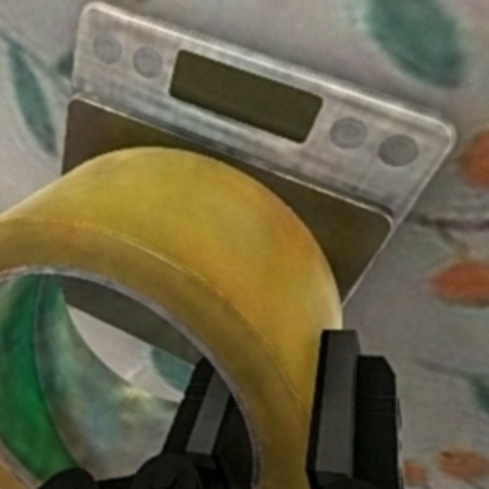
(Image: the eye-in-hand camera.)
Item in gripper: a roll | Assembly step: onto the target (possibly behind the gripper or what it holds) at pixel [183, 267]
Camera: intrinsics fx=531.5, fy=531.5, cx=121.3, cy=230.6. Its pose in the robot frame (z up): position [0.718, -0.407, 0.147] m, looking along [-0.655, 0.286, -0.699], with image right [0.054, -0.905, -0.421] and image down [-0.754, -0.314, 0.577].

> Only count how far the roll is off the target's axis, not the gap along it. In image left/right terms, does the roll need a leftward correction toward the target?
Yes

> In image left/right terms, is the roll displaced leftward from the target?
No

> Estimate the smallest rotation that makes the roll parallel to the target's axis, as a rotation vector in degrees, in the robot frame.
[1, -12, 0]

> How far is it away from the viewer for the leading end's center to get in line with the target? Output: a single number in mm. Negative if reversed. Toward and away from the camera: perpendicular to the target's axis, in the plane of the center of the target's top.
3.0

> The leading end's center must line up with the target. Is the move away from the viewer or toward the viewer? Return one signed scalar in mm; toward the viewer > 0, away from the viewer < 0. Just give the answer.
-3.0

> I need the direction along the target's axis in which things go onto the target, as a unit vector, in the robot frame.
[0.00, 0.00, -1.00]

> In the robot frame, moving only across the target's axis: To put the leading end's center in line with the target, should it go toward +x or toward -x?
-x

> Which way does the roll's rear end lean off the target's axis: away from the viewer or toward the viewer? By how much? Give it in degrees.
11 degrees toward

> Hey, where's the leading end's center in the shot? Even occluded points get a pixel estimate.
(167, 304)

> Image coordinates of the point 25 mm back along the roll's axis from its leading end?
(134, 351)

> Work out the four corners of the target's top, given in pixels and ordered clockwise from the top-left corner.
(66, 90), (404, 219), (274, 405), (48, 296)

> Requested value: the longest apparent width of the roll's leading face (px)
334

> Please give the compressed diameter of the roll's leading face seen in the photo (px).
261

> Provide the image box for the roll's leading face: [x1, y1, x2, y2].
[30, 146, 342, 434]

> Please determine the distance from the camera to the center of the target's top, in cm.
18.5 cm

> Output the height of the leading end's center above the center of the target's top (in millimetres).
20.8

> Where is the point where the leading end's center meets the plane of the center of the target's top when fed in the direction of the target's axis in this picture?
(189, 263)

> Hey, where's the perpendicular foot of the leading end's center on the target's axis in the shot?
(160, 308)

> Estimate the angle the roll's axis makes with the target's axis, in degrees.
12
